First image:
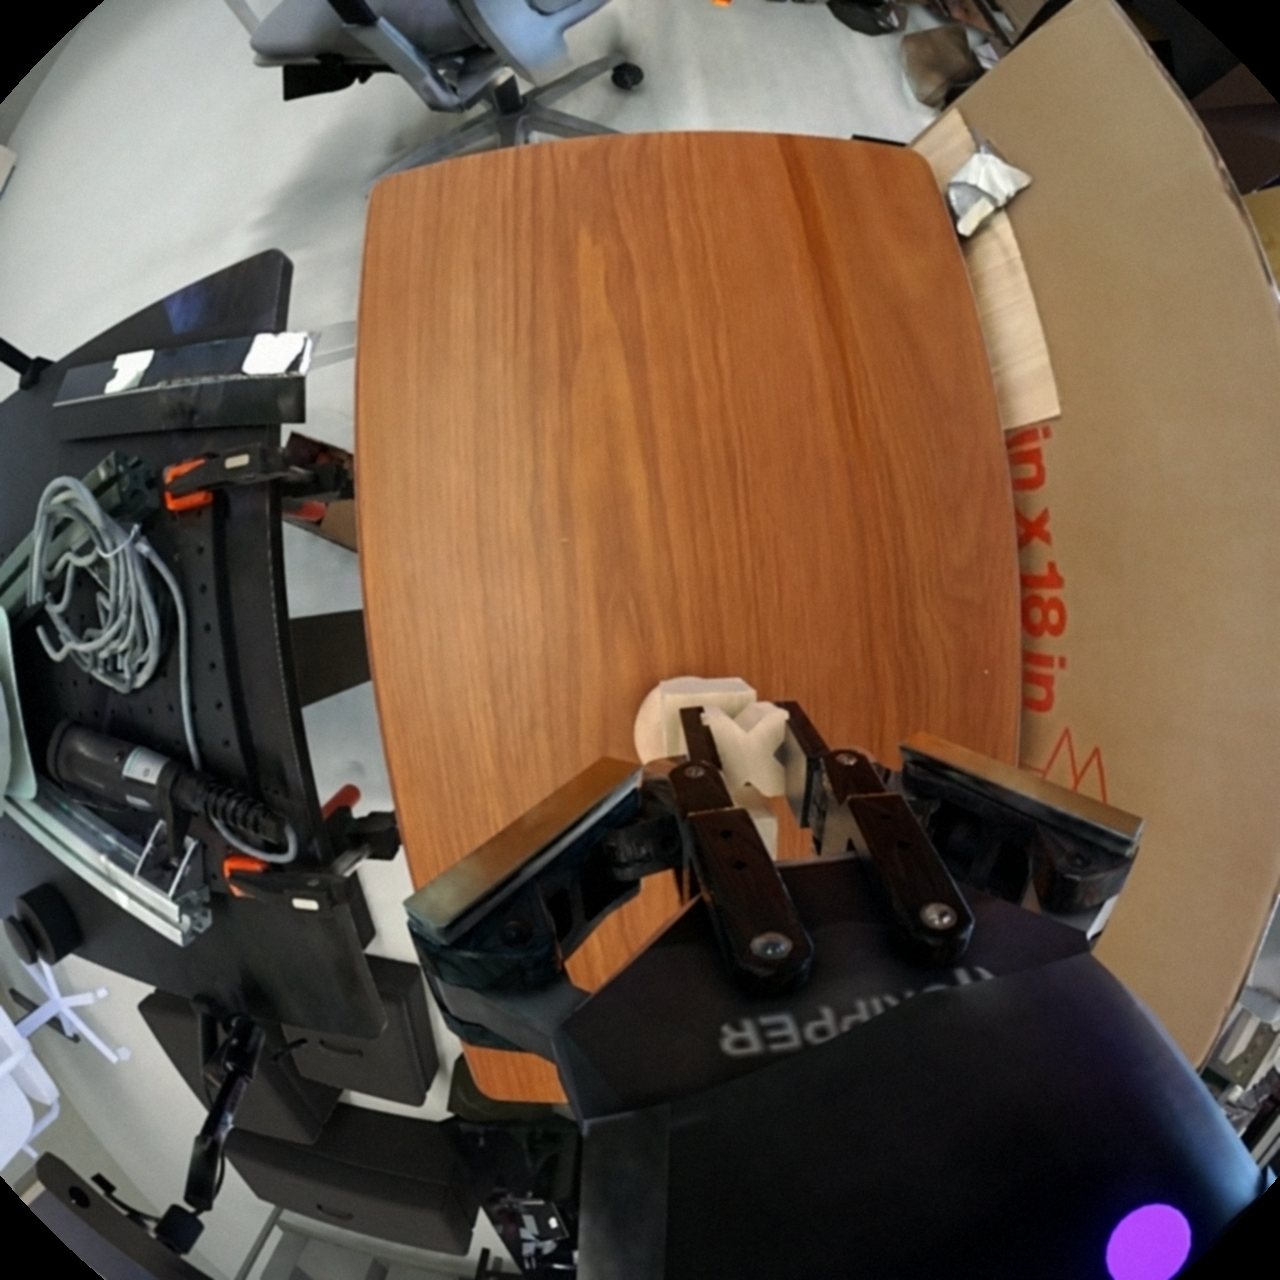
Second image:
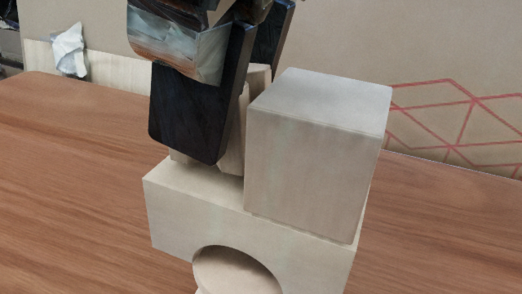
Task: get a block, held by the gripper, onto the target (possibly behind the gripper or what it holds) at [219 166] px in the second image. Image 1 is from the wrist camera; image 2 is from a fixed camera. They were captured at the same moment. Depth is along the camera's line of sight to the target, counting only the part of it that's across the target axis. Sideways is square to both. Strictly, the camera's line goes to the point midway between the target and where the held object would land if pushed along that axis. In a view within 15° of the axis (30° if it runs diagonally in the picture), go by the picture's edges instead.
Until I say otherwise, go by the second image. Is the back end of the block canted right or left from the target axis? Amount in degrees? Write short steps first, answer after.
Leading end at (223, 148)
10 mm back along its center line: (221, 119)
If it were straight, that would be at (224, 120)
The difference has a component of 2.5 px left
At about 3.37 px/mm, that's 2.5 / 3.37 = 0.7 mm
Its back end leans asin(0.7 / 10) = 4° that way, so its leading end points right
So: left, 4°
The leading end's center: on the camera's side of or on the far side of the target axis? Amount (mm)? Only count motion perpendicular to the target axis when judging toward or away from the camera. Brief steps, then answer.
The second image: leading end at (223, 148), target at (219, 166)
The first image: leading end at (732, 741), target at (711, 745)
Let g be the gap along the axis, d the offset away from the second image's camera, and s the offset to the right in the second image
s ≈ 1.4 mm
In the second image it looks 5.7 mm out along the axis: 0.8 g + 0.6 d - 0.01 s = 5.7
In the first image it looks 6.5 mm across the axis (right is positive): 0.99 d + 0.11 s = 6.5
Solving: g = 2.3 mm, d = 6.4 mm
So: far side, 6.4 mm
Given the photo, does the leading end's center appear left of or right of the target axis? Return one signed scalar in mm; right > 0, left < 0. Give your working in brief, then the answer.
Leading end at (223, 148), target at (219, 166)
Gap along the axis ≈ 2.4 mm
Pushed straight on, it lands at (223, 154)
Its miss has a component of 4.7 px right
Scale that way ≈ 3.24 px/mm
Offset = 4.7 / 3.24 = 1.5 mm
So: 1.5
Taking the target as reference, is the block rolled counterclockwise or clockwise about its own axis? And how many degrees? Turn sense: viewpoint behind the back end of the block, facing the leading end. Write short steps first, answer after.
Across its leading end, its midline runs from (191, 141) to (259, 155)
Matched to the target, that would run from (191, 141) to (259, 155)
So it's rolled about 0°
So: 0°
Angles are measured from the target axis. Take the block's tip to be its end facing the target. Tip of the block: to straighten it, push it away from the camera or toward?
Away
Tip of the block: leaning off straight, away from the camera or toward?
Toward
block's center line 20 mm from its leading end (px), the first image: (744, 754)
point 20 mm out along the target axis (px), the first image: (720, 764)
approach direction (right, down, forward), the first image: [0.01, -0.09, 1.00]
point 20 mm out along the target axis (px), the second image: (218, 107)
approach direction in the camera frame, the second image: [-0.07, 0.83, 0.55]
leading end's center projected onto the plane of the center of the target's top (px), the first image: (731, 739)
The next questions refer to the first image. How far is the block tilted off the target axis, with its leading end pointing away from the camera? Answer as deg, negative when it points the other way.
4
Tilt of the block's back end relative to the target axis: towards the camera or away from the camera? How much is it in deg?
towards, 4°
